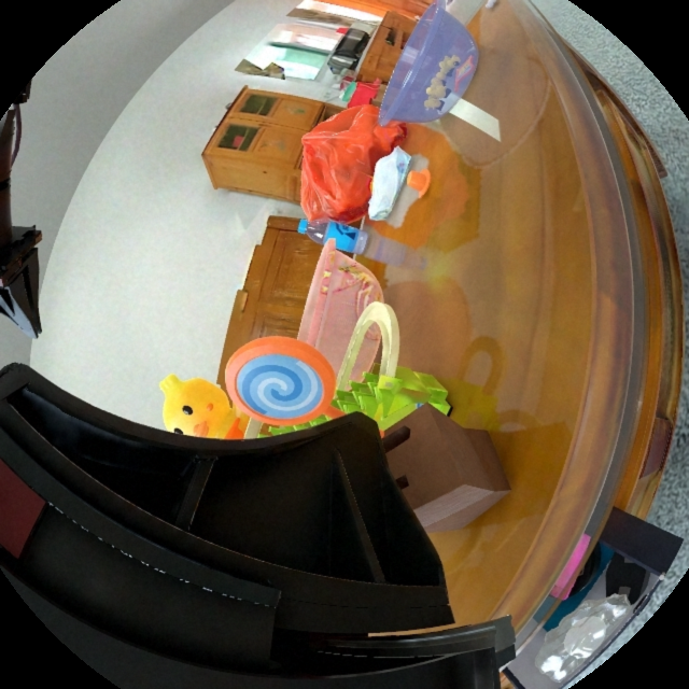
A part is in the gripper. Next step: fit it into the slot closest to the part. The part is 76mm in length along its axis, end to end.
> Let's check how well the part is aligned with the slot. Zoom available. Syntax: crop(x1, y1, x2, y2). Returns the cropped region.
crop(180, 290, 460, 570)
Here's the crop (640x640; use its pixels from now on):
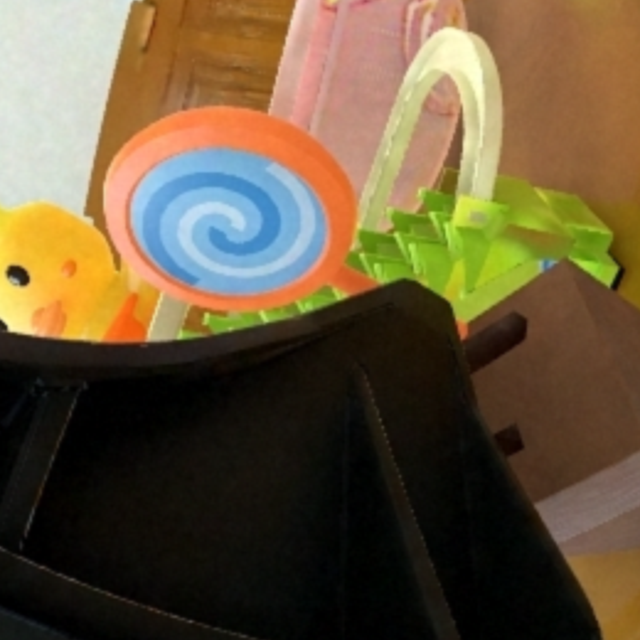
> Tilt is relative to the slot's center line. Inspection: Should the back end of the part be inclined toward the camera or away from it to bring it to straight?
The back end should be inclined 10° toward the camera.
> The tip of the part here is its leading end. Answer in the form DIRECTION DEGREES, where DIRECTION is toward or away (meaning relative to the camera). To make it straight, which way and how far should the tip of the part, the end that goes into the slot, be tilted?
away 10
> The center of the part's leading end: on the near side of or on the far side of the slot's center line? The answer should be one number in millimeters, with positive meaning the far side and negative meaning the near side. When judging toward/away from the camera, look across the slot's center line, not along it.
4
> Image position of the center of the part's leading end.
[463, 334]
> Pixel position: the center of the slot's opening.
[478, 350]
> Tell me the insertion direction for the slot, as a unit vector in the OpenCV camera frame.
[0.68, 0.48, 0.55]
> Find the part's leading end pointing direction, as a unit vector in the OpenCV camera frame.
[0.77, 0.49, 0.40]
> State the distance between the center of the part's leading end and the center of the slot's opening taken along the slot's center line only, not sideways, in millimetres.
2
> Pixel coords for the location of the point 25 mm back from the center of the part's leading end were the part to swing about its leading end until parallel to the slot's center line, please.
[379, 296]
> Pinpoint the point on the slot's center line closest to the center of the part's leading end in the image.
[472, 348]
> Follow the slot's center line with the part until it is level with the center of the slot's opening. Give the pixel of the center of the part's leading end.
[469, 337]
